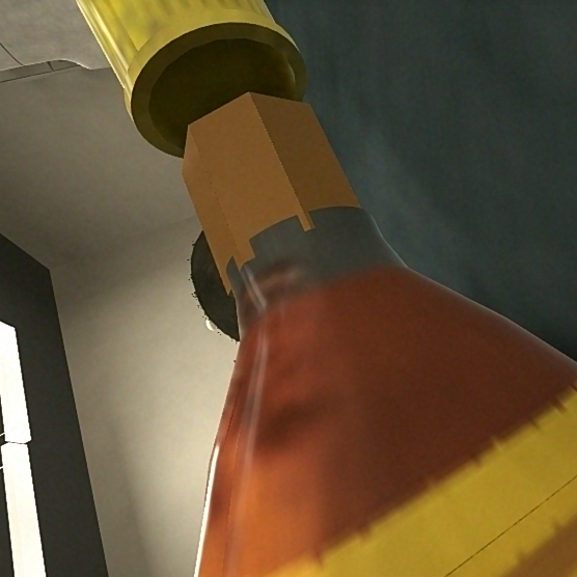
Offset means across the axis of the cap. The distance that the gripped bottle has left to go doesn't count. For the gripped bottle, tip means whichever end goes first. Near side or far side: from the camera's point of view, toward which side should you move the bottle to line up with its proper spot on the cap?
Far side

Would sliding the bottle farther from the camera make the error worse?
No

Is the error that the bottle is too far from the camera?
No

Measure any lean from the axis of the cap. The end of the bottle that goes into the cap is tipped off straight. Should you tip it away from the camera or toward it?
toward

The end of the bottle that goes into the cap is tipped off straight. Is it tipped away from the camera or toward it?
away

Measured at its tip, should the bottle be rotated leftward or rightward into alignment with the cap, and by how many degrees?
Leftward, 4°
